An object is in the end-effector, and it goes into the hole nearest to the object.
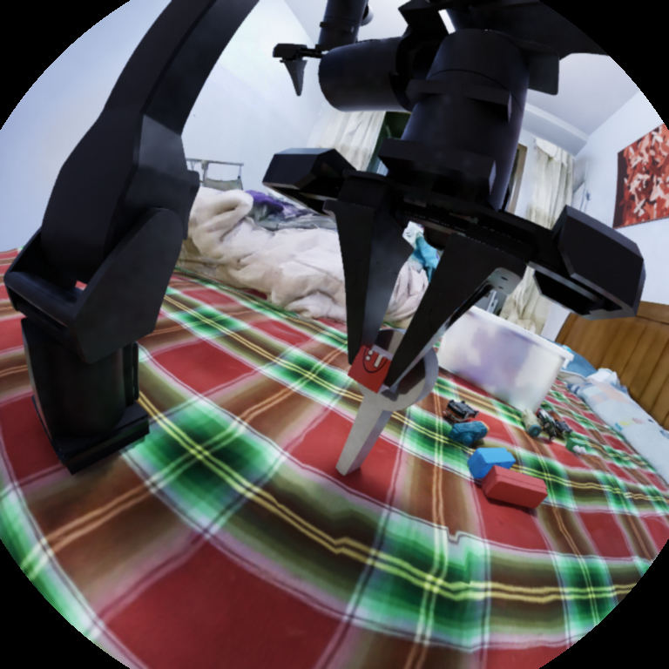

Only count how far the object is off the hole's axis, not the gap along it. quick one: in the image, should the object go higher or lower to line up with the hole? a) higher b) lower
b
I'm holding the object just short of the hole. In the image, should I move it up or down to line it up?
down
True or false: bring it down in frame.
True
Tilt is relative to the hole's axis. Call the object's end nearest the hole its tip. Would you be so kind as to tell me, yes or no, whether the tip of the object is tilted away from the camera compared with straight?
Yes
